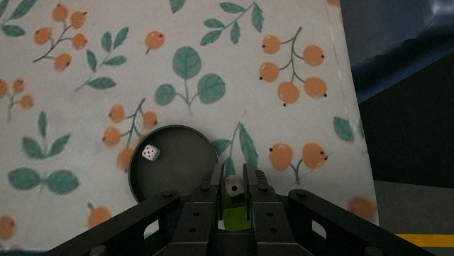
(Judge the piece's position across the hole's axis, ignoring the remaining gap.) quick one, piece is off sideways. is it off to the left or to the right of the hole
to the left
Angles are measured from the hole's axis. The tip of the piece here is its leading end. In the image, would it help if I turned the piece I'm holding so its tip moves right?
No
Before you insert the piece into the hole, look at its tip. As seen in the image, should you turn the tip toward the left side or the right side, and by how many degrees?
The left side, 14.9 degrees
